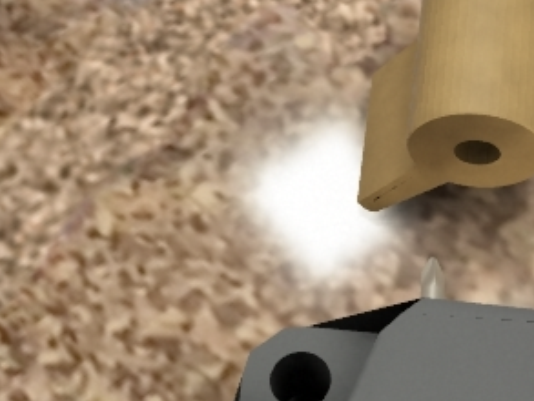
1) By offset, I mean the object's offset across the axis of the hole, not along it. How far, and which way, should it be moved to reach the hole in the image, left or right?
7.5 mm right

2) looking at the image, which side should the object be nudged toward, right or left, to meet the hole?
right

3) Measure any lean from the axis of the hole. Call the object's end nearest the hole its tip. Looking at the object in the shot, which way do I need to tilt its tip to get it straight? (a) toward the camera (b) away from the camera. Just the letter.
a

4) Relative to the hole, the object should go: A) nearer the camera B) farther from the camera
A

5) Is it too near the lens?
No

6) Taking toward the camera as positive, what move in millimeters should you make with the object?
5.9 mm
